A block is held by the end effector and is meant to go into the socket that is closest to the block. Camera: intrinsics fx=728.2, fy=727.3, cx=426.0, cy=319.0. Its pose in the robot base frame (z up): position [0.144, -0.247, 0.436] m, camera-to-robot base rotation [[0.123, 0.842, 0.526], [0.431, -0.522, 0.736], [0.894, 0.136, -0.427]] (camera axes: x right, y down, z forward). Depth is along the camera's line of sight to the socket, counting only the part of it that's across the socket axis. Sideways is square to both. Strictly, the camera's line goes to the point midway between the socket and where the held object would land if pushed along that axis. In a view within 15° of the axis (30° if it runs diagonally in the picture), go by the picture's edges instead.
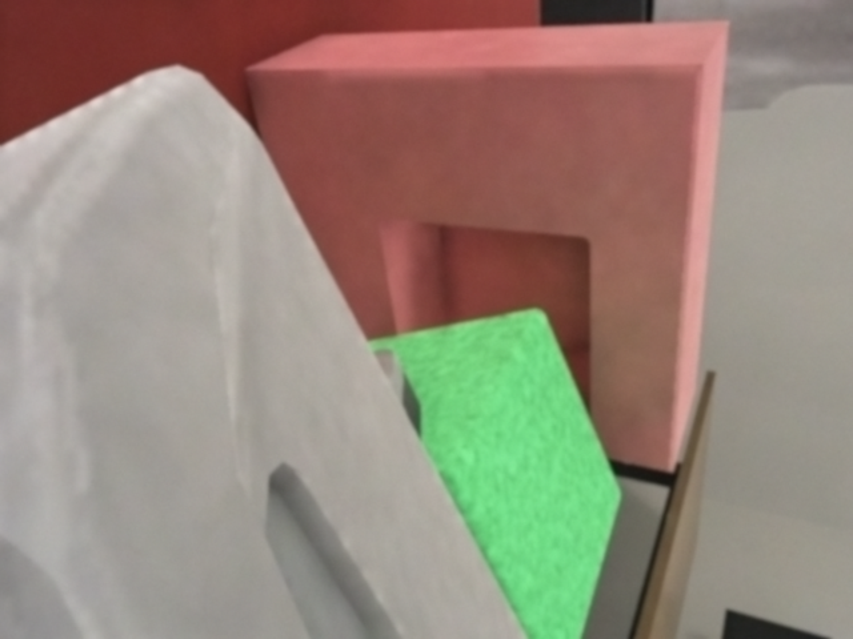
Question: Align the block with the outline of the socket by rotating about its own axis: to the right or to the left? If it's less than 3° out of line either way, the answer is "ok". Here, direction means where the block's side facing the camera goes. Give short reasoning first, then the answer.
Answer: Across its leading end, its midline runs from (438, 325) to (523, 497)
Matched to the socket, that would run from (474, 324) to (491, 494)
So it's rolled about 19° to the left
Answer: Right
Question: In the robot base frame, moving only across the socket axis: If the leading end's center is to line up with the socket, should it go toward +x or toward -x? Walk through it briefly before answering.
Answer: Move to the right ≈ -12.9 mm, along [0.50, 0.00, 0.86]
Move away from the viewer ≈ -9.8 mm, along [0.86, 0.00, -0.50]
x: -12.9 × 0.5 + -9.8 × 0.86 = -14.9 mm
Answer: -x
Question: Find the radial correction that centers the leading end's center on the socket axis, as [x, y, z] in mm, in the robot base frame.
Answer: [-15.0, 0.0, -6.2]
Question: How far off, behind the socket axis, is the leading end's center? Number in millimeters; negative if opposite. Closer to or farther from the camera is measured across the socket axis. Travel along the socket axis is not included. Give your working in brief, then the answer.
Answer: Leading end at (483, 416), socket at (485, 323)
Gap along the axis ≈ 20.3 mm
Pushed straight in, it lands at (510, 371)
Its miss has a component of 26.7 px away from the viewer
Scale that way ≈ 2.73 px/mm
Offset = 26.7 / 2.73 = 9.8 mm
Answer: 9.8
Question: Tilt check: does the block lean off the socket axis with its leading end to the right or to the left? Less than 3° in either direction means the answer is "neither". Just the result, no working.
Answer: neither
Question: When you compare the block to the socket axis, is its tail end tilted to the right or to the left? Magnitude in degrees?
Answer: Right, 2°
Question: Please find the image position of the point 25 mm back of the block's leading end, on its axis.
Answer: (447, 482)
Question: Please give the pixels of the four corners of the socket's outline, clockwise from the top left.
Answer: (377, 218), (590, 237), (591, 425), (406, 388)
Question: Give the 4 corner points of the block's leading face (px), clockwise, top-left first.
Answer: (351, 342), (543, 304), (623, 493), (438, 500)
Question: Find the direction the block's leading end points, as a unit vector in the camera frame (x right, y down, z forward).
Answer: [0.40, -0.52, 0.75]
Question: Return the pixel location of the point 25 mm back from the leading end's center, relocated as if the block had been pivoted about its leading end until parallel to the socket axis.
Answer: (443, 482)
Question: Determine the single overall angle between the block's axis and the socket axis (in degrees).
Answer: 2°
